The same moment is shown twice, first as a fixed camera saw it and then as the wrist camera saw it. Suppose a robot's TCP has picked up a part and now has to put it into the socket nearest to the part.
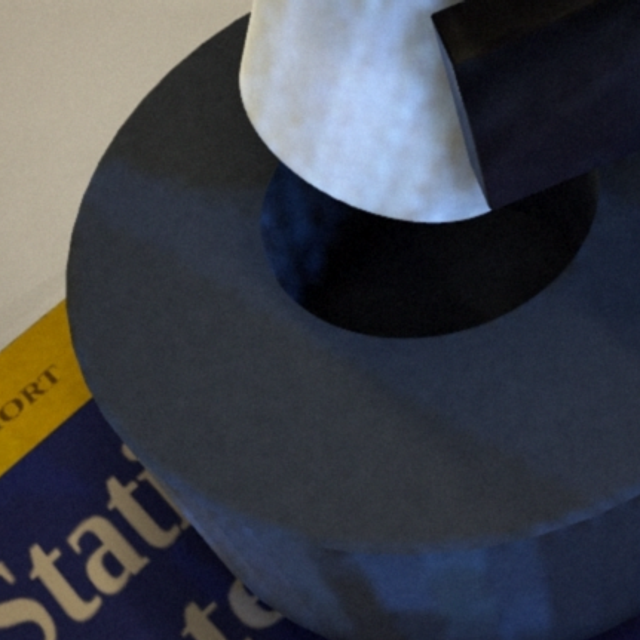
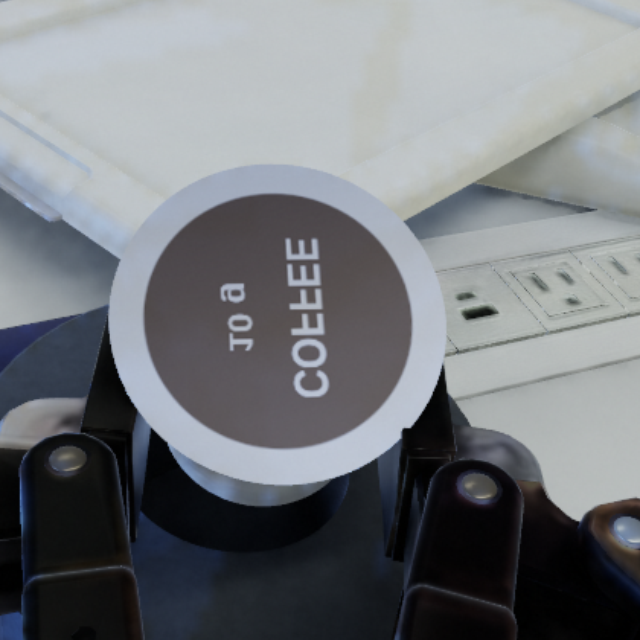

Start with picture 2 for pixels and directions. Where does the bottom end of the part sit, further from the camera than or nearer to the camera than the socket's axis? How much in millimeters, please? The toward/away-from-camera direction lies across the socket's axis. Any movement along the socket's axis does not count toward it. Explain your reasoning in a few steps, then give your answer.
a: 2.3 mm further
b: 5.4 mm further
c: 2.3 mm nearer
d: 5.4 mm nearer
Picture 2: bottom at (261, 406), socket at (234, 455)
Picture 1: bottom at (387, 115), socket at (425, 196)
Let g be the gap along the axis, d the offset away from picture 2's camera, and s the offset to the right in picture 2
s ≈ 3.6 mm
In picture 2 it looks 9.7 mm out along the axis: 0.67 g + 0.74 d - 0.01 s = 9.7
In picture 1 it looks -2.4 mm across the axis (right is positive): -1.0 d - 0.04 s = -2.4
Solving: g = 12.0 mm, d = 2.3 mm
Final answer: a

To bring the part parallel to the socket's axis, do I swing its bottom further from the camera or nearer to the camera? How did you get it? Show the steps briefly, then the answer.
If it were straight, the part would be seen about 45° from end-on
It's seen about 16° from end-on
Its upper end leans 45 - 16 = 29° nearer to the camera, so its bottom points further from the camera
Final answer: nearer
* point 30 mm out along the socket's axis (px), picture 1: (384, 10)
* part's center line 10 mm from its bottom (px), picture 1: (413, 49)
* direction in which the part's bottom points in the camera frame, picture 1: [-0.29, 0.54, 0.79]
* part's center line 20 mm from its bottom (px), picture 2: (267, 373)
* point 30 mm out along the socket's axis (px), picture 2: (251, 339)
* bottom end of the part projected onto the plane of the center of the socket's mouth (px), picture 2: (254, 449)
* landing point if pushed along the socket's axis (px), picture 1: (403, 181)

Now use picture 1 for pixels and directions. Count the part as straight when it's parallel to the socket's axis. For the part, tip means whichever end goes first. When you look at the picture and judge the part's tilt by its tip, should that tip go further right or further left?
The tip should go further right.
